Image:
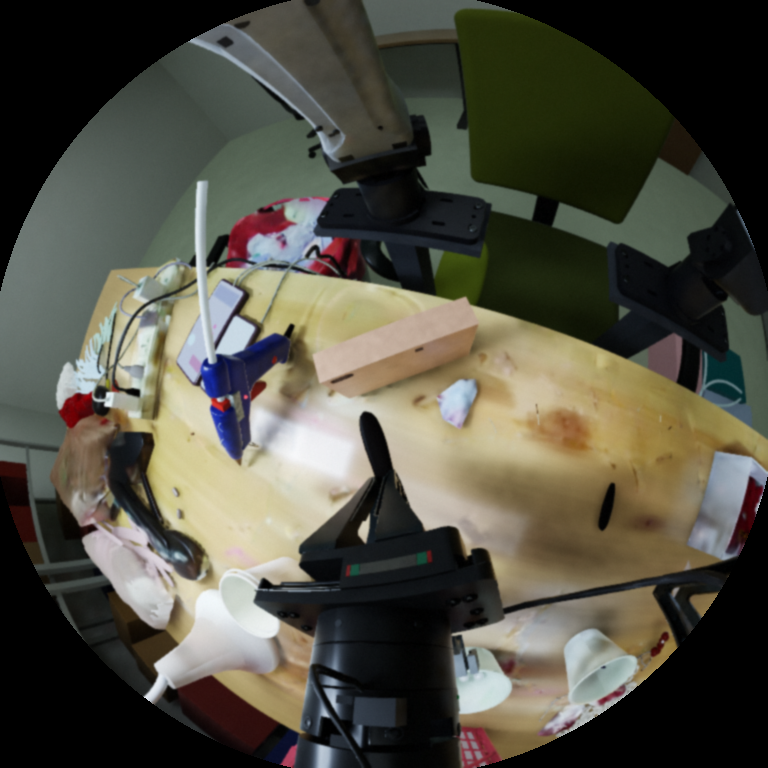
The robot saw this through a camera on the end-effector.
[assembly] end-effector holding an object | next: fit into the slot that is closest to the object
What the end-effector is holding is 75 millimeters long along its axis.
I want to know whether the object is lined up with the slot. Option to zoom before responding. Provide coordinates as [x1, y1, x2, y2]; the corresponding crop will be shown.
[260, 300, 450, 490]
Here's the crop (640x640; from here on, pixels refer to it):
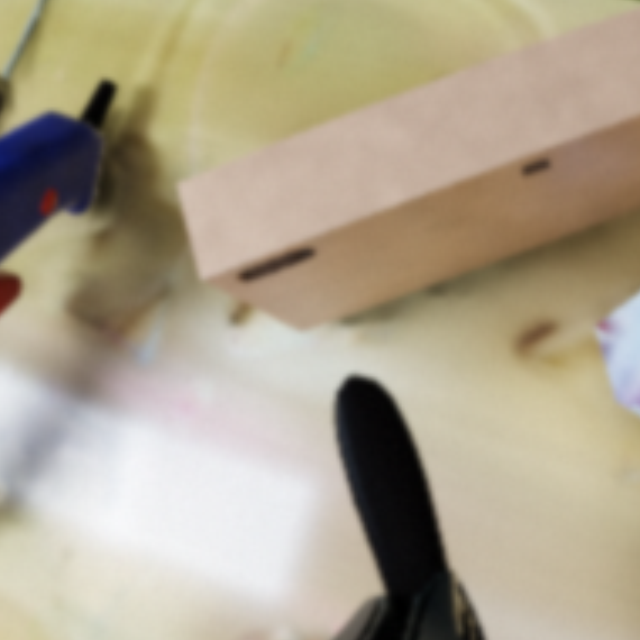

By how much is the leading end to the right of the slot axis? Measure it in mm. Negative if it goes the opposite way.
9.0

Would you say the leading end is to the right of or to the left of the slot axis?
right

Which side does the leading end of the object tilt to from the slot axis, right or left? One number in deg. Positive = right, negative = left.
1

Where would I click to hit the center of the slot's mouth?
(275, 265)

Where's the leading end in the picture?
(353, 375)

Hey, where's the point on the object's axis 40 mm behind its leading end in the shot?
(410, 563)

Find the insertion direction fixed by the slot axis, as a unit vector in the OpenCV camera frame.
[-0.31, -0.91, 0.26]

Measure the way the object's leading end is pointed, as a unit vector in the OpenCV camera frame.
[-0.29, -0.93, 0.22]

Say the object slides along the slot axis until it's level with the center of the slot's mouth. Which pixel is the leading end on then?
(316, 253)

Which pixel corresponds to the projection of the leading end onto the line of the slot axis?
(312, 388)

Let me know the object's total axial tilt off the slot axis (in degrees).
3 degrees

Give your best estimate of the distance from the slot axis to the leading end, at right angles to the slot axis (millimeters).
9.0 mm
